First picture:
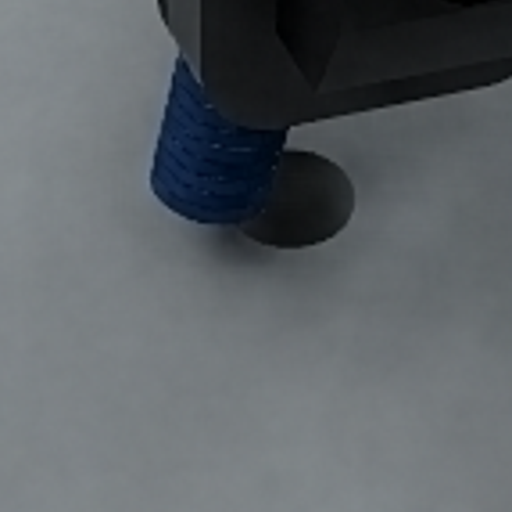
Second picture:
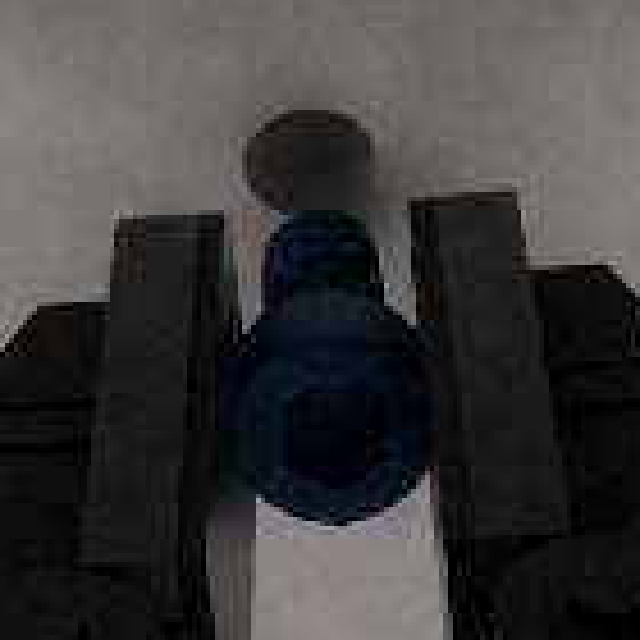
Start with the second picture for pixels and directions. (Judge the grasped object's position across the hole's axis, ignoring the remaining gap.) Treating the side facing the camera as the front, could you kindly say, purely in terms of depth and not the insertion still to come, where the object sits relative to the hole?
Behind it
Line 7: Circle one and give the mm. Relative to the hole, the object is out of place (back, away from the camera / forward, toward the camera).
Back, away from the camera, 5.8 mm
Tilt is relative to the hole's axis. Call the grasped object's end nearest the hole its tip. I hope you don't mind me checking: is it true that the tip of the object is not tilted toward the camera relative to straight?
Yes
